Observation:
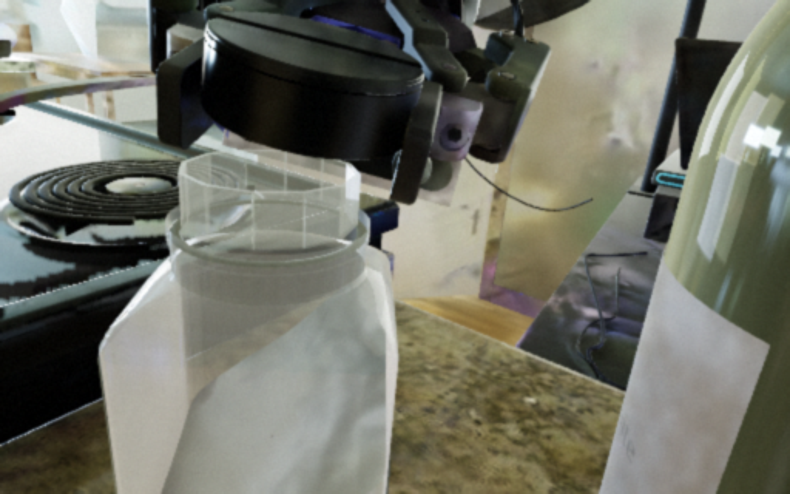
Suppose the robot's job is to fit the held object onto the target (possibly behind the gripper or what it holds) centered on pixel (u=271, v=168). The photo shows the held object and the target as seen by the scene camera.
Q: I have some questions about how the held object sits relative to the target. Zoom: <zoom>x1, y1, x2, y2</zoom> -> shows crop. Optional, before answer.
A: <zoom>110, 0, 510, 400</zoom>
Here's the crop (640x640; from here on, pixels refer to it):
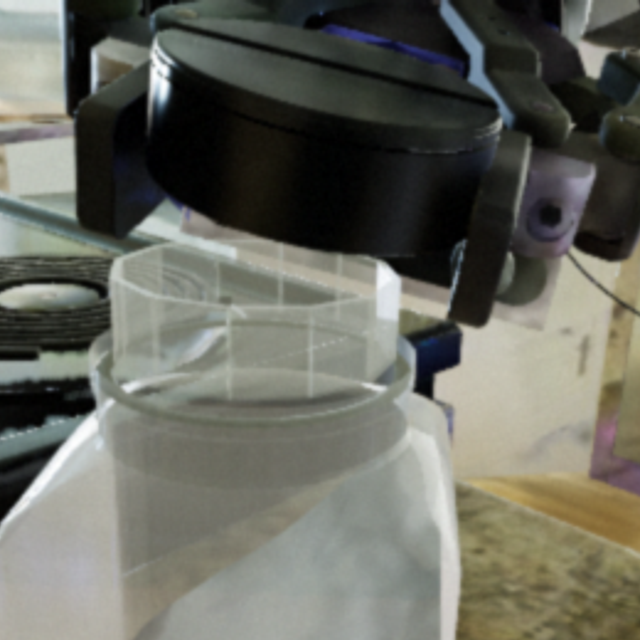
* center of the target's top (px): [258, 269]
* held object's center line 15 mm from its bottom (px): [331, 96]
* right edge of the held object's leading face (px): [472, 213]
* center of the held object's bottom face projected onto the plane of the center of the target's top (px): [315, 271]
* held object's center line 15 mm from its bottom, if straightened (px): [319, 92]
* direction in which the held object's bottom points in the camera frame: [-0.24, 0.83, 0.50]
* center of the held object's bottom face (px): [317, 186]
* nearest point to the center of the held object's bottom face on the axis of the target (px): [258, 182]

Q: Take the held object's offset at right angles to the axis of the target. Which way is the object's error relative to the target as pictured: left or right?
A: Right

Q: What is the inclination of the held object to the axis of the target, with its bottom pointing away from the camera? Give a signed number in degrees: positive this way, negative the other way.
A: 11

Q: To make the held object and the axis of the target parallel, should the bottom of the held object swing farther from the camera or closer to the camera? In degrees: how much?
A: closer, 11 degrees
